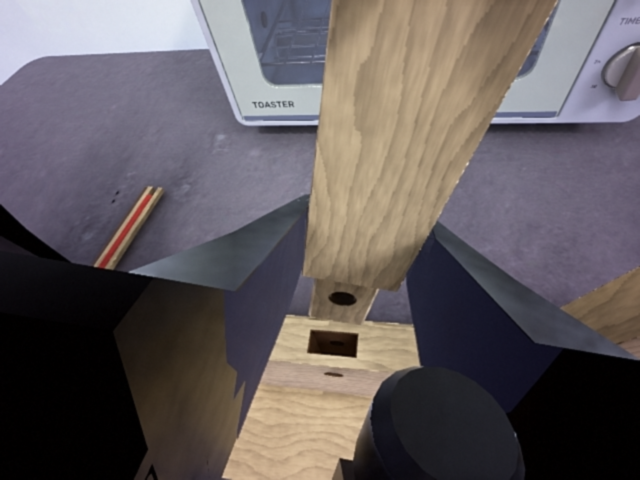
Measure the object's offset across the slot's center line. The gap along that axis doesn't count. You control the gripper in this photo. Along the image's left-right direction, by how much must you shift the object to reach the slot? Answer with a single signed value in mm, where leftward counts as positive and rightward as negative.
+5.4 mm
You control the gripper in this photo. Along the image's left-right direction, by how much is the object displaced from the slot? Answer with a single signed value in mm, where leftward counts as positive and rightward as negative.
-5.4 mm
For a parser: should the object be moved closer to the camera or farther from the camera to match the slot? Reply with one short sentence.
It should be moved closer to the camera.
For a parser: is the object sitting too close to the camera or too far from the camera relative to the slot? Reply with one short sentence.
It is too far from the camera.
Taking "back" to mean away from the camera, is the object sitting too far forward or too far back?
too far back
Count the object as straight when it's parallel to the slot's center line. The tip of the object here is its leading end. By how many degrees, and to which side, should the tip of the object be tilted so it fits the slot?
14° to the right
